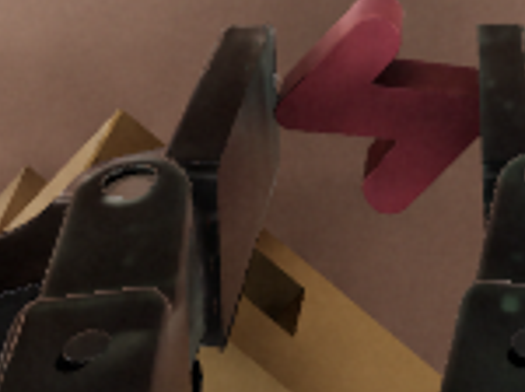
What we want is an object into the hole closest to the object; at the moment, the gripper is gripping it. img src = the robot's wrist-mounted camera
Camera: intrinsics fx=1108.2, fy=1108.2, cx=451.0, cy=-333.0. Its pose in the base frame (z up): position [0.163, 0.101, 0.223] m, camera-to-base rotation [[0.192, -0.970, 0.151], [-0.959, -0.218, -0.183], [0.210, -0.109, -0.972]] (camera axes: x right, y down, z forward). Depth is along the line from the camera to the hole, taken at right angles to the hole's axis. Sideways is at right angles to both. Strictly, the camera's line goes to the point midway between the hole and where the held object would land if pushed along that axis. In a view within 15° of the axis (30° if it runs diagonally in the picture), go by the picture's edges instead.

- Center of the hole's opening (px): [232, 256]
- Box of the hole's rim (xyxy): [153, 178, 305, 338]
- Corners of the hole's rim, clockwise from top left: [172, 178], [305, 289], [294, 338], [153, 221]
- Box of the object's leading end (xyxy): [266, 90, 391, 222]
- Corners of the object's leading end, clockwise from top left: [276, 90], [391, 185], [388, 222], [266, 121]
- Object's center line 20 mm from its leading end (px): [424, 58]
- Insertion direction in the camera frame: [-0.67, 0.73, 0.14]
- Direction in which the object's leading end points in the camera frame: [-0.67, 0.73, 0.12]
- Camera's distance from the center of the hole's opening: 17.5 cm
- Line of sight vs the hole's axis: 55 deg
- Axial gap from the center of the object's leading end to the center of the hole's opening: 15.6 mm
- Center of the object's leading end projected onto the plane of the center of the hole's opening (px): [260, 225]
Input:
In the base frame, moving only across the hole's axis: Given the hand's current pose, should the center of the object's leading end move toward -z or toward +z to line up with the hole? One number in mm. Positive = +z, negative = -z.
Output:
8.5
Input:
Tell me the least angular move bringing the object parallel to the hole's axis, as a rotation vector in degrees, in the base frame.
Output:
[0, -1, 0]
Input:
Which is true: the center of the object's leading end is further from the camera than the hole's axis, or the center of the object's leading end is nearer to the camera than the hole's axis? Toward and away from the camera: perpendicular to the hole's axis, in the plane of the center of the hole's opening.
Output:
Further
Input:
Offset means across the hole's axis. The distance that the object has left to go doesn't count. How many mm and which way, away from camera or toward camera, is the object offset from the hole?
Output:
9.5 mm away from the camera.
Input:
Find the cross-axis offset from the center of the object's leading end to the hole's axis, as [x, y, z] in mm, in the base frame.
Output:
[-1.4, 4.0, 8.5]
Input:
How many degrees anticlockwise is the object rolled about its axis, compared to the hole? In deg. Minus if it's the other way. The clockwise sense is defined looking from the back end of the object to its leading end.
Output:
1
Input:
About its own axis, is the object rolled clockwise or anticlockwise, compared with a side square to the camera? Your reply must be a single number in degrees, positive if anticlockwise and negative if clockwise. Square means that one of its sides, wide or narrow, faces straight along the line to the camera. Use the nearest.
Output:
18
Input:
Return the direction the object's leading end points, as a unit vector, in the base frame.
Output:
[-0.82, 0.46, -0.33]
